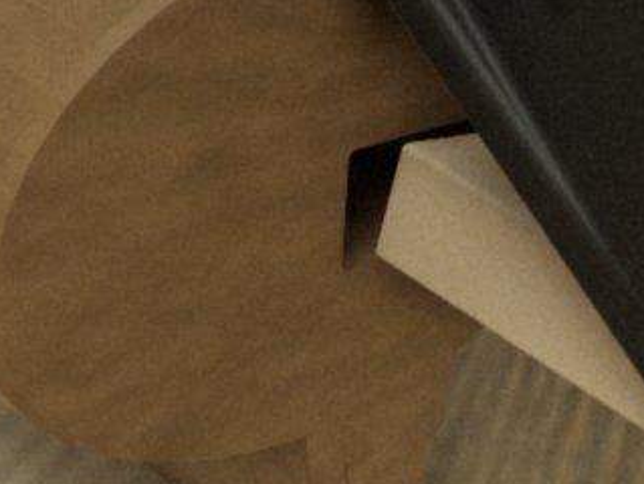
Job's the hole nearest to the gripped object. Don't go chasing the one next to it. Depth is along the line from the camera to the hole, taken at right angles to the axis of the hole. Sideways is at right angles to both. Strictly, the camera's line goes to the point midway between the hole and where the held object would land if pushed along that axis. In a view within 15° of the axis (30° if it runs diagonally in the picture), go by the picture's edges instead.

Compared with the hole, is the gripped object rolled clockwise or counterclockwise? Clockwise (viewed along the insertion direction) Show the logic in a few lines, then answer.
Across its leading end, its midline runs from (429, 239) to (458, 133)
Matched to the hole, that would run from (437, 237) to (450, 135)
So it's rolled about 8° clockwise
=> Clockwise
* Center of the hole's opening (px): (413, 191)
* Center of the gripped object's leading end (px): (443, 188)
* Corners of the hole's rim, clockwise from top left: (349, 151), (480, 115), (464, 222), (341, 272)
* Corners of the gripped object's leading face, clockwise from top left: (400, 142), (508, 126), (478, 226), (371, 256)
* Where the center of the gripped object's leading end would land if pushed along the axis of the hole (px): (422, 175)
